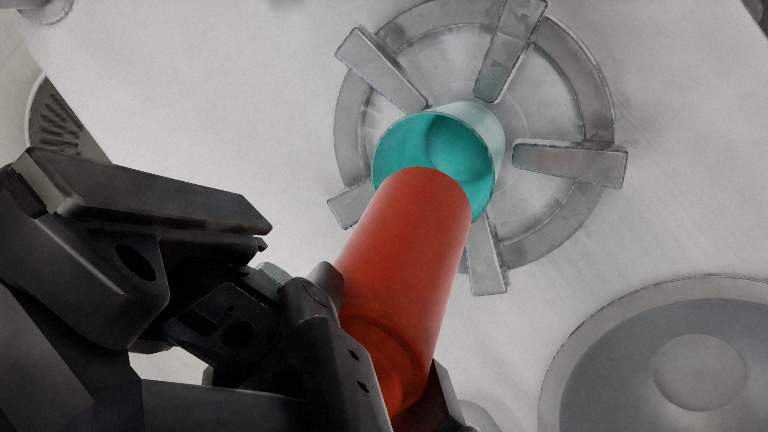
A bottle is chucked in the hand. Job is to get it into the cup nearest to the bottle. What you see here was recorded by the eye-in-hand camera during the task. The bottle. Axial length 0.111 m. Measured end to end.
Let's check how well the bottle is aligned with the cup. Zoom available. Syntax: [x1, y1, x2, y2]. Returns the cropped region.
[210, 0, 600, 390]
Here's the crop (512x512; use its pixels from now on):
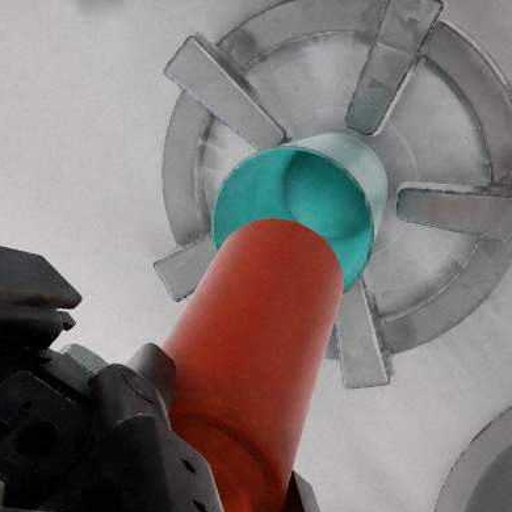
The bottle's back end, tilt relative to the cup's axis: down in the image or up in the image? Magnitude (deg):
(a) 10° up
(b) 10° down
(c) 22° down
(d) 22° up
b
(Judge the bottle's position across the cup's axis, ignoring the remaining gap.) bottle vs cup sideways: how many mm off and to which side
2.3 mm, right
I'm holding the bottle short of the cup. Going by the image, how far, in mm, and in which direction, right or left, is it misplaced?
2.3 mm, right
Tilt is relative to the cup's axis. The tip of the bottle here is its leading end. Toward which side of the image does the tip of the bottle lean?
Left
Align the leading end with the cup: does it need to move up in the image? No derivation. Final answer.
Yes
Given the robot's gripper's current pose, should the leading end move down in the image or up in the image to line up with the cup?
Up
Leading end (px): [278, 278]
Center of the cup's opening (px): [290, 230]
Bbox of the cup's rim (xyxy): [214, 150, 369, 306]
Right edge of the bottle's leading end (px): [344, 282]
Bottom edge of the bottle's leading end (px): [279, 335]
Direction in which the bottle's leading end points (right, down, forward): [0.24, -0.45, 0.86]
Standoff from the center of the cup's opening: 22.2 mm
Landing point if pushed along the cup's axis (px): [297, 257]
